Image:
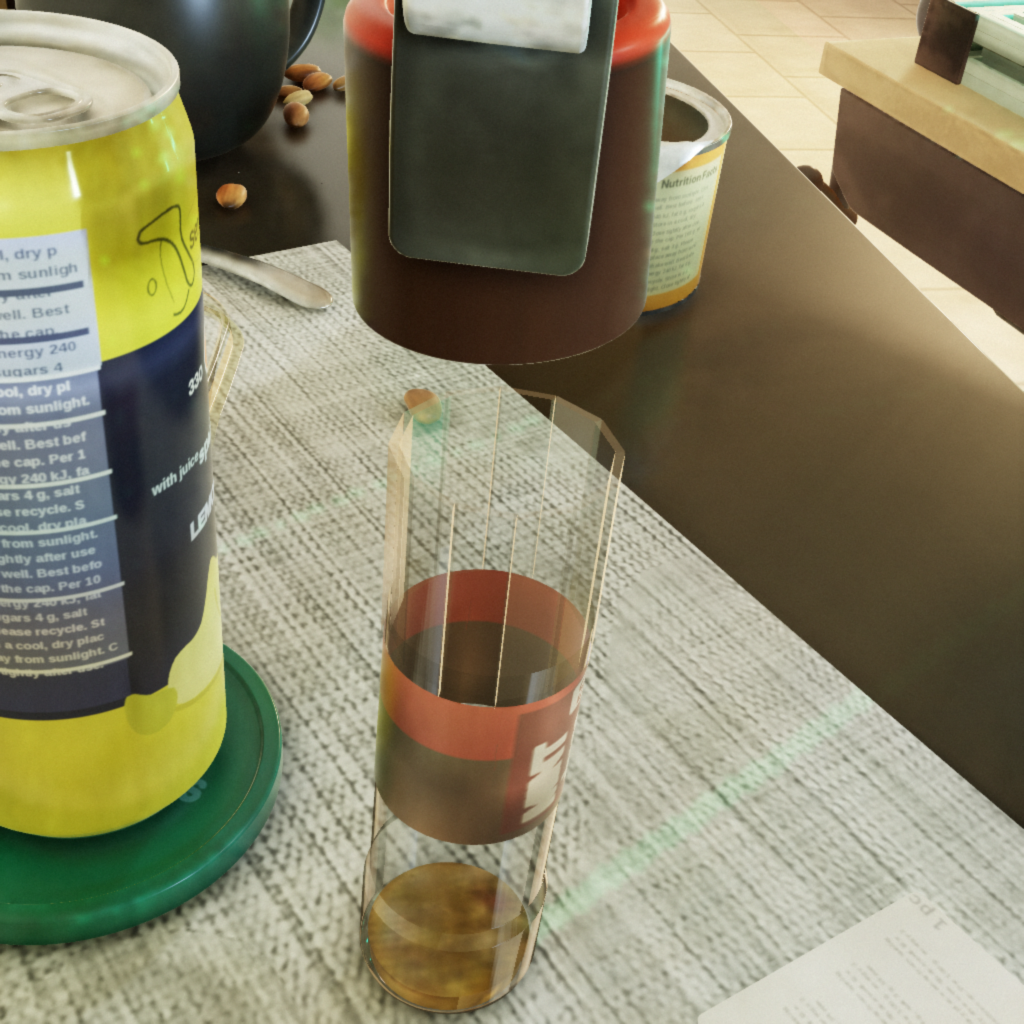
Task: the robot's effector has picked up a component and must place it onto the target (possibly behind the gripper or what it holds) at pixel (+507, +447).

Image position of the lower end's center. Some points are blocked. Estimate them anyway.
(499, 292)
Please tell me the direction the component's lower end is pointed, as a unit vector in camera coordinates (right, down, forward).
[-0.01, 0.80, 0.60]
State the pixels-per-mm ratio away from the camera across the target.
4.0
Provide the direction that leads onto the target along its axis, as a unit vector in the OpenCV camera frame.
[-0.09, 0.80, 0.59]
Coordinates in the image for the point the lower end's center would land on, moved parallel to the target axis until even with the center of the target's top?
(487, 428)
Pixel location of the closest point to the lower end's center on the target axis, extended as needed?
(521, 309)
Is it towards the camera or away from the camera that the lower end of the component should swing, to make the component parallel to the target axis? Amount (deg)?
towards, 1°
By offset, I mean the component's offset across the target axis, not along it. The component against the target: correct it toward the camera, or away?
toward the camera
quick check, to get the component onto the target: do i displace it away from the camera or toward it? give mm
toward the camera, 4 mm
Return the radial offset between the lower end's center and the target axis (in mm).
5 mm
